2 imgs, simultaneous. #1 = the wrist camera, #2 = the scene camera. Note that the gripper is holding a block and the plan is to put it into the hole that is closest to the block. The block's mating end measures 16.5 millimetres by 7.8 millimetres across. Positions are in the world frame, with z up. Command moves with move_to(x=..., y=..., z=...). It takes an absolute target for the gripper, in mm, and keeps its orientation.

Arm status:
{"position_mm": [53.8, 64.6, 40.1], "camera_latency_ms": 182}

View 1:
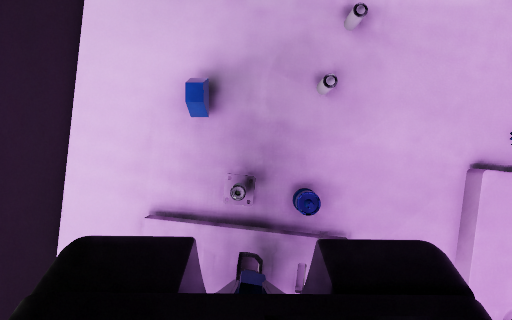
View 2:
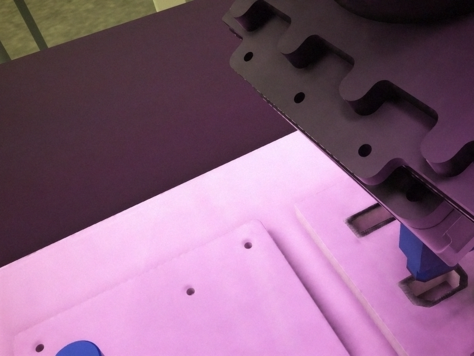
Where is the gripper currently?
[53.8, 64.6, 40.1]

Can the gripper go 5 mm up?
move_to(x=53.8, y=64.6, z=45.1)

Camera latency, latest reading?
182 ms

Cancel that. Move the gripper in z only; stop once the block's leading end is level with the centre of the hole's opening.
move_to(x=53.8, y=64.6, z=27.9)
